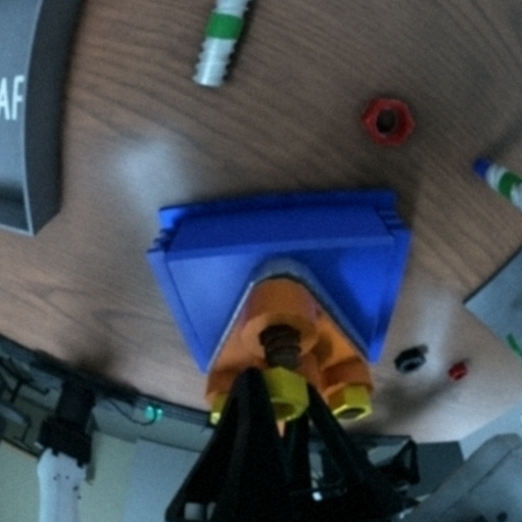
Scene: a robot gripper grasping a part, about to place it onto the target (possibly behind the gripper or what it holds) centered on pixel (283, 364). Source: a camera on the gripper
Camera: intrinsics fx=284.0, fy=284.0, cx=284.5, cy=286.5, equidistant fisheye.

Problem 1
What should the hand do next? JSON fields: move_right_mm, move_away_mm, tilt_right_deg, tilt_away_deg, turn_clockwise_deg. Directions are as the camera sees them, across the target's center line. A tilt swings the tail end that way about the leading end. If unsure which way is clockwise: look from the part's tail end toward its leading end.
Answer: {"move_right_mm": 5.6, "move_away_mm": -6.1, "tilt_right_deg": -3, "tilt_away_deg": -1, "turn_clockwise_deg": 0}
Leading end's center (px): (272, 383)
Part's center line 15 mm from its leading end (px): (274, 410)
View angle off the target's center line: 57 degrees
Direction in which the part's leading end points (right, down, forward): [-0.08, -0.66, 0.74]
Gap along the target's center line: 7.6 mm
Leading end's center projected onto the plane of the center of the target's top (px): (272, 371)
